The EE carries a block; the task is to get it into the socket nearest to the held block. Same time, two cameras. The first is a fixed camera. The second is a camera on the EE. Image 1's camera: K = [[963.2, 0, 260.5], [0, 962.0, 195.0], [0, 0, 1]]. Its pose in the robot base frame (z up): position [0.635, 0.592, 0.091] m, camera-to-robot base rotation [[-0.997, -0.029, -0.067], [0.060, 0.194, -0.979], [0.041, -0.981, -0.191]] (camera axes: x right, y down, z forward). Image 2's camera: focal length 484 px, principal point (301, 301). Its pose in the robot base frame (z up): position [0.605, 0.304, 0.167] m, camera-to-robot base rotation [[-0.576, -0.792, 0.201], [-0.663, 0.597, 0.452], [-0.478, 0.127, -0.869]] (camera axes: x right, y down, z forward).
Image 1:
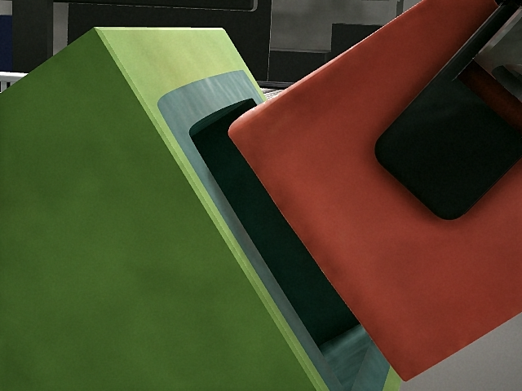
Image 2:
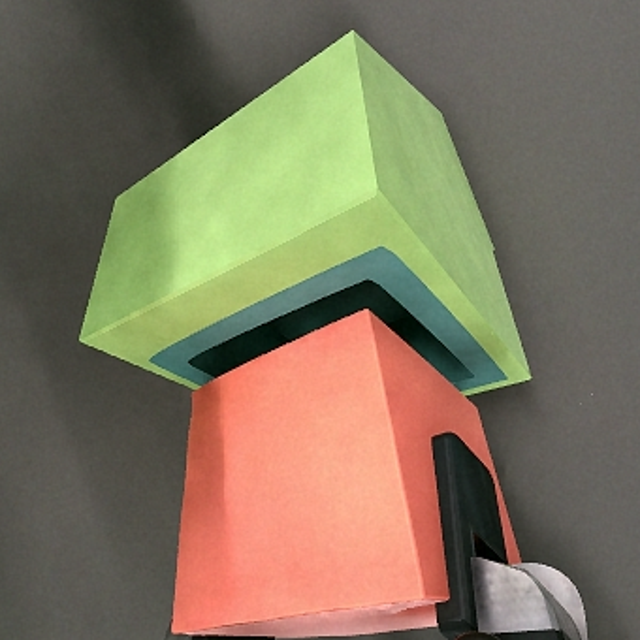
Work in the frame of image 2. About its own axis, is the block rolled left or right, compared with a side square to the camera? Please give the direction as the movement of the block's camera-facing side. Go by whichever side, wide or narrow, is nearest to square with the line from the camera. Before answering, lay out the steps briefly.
Across its leading end, its midline runs from (256, 426) to (432, 363)
Square to the camera, that would run from (231, 404) to (441, 392)
So it's rolled about 32° left
Answer: left
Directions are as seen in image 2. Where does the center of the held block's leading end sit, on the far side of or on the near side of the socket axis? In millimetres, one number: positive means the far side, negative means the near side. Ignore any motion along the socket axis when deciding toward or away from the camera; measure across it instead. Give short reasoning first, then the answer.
Image 2: leading end at (335, 398), socket at (333, 368)
Image 1: leading end at (328, 225), socket at (294, 227)
Let g be the gap along the axis, d the offset away from image 2's camera, and s the offset to the right in image 2
s ≈ -0.1 mm
In image 2 it looks 8.7 mm out along the axis: 0.9 g + 0.43 d = 8.7
In image 1 it looks 3.5 mm across the axis (down is positive): 0.89 d + 0.46 s = 3.5
Solving: g = 7.8 mm, d = 4.0 mm
Answer: 4.0
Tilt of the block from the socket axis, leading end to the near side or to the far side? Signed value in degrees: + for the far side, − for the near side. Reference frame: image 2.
5
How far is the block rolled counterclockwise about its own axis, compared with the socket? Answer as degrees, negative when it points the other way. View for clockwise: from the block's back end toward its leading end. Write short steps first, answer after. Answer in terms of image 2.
Across its leading end, its midline runs from (256, 426) to (432, 363)
Matched to the socket, that would run from (254, 425) to (433, 364)
So it's rolled about 1° counterclockwise
Answer: 1
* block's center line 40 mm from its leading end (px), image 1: (476, 125)
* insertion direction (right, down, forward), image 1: [-0.82, 0.49, 0.29]
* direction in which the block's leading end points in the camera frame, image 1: [-0.79, 0.56, 0.24]
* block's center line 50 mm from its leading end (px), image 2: (349, 596)
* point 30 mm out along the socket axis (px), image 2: (340, 472)
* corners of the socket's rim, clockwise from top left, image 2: (174, 359), (373, 276), (476, 376), (310, 421)
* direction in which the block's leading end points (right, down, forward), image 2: [-0.02, -0.79, 0.62]
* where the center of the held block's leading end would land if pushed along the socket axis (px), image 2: (333, 374)
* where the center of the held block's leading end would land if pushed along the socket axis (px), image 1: (300, 242)
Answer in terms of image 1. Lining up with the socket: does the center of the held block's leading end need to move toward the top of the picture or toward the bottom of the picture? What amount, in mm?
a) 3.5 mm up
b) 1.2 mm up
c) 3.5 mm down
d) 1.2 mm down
a
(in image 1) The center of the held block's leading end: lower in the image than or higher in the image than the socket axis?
lower
